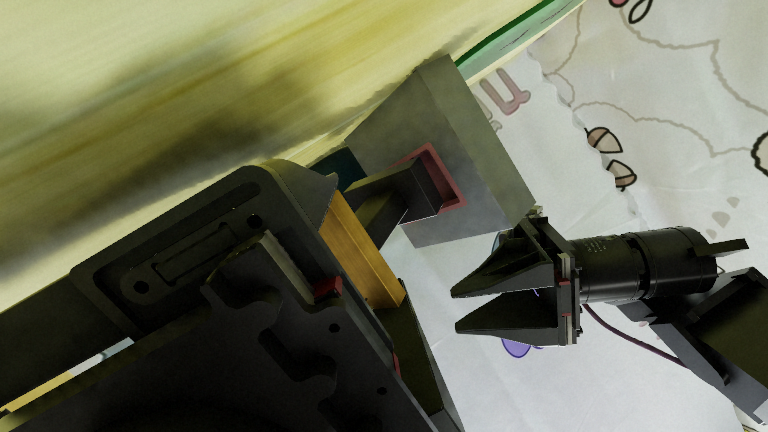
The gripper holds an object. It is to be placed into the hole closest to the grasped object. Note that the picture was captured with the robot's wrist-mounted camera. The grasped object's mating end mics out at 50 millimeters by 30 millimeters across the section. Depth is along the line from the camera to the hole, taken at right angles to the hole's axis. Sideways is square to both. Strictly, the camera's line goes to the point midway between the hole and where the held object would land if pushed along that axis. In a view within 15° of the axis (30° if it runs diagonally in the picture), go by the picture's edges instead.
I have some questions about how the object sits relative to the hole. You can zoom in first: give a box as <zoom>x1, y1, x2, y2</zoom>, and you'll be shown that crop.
<zoom>270, 60, 560, 350</zoom>
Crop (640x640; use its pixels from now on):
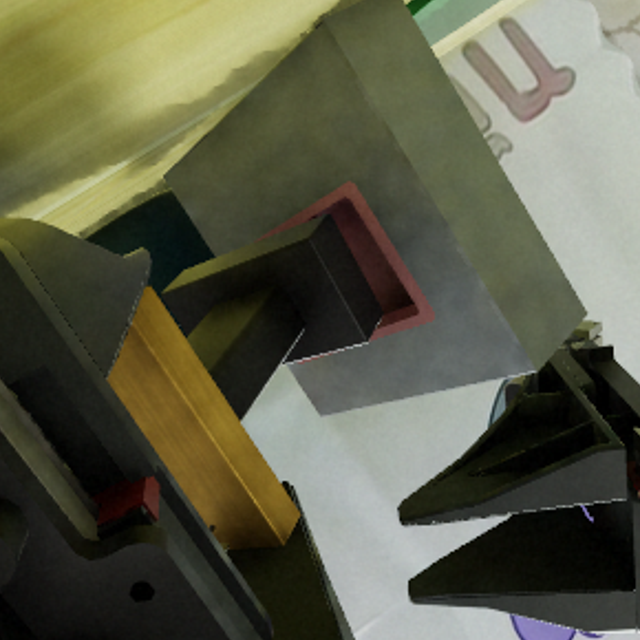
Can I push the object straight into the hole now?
Not yet. Swing the object's back end 10 degrees toward the top of the picture and 15 degrees away from the viewer, pivoting on its leading end. Turn it 10 degrees anticlockwise, as seen from its back end. Move the object 5.7 mm toward the bottom of the picture and 5.8 mm away from the viewer. Then slide it straight in.
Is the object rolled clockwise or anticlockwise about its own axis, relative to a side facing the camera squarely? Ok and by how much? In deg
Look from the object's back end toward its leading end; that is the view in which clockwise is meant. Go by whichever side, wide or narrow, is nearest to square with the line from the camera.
27 degrees clockwise
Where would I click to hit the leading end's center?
[279, 290]
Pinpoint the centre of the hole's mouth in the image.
[321, 285]
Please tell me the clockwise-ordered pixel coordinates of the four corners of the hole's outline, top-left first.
[239, 261], [347, 195], [421, 313], [300, 355]
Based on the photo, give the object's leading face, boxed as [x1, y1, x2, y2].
[183, 210, 386, 355]
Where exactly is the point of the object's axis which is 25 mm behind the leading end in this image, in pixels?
[239, 342]
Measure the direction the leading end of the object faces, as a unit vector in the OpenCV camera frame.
[0.42, -0.56, 0.72]
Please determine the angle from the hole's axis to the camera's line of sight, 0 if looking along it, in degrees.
51
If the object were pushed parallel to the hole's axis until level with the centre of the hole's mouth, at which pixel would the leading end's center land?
[319, 260]
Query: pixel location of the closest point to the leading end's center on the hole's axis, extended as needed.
[282, 314]
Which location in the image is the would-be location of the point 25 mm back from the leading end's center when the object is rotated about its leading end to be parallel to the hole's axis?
[213, 339]
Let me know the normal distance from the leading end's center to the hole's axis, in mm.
8.1
